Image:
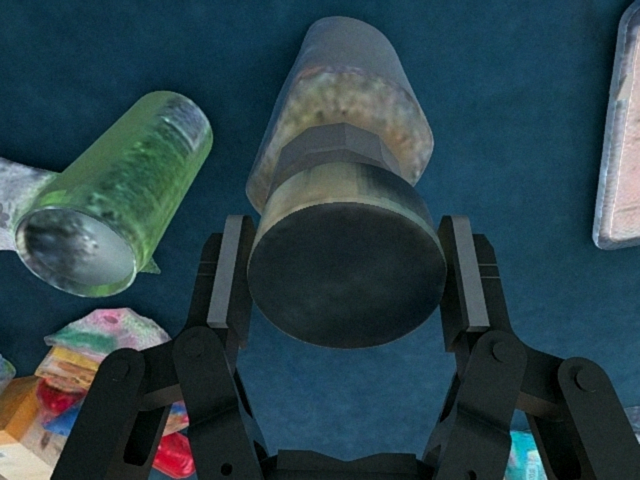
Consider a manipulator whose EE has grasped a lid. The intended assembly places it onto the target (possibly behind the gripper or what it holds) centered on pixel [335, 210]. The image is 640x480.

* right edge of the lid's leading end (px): x=432, y=239
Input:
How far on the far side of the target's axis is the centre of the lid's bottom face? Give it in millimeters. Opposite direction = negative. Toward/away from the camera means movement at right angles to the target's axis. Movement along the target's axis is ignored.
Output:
-0.4
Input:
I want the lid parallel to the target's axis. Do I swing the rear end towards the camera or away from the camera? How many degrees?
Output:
away, 1°
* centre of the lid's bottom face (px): x=344, y=239
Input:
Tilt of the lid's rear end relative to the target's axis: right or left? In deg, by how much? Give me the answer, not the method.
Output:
0°
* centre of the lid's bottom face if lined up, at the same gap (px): x=335, y=240
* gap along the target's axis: 19.5 mm
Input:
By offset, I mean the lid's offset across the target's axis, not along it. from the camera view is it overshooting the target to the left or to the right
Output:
to the right
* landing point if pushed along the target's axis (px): x=344, y=209
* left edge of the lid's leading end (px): x=259, y=239
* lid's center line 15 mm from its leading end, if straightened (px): x=345, y=267
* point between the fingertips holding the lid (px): x=345, y=234
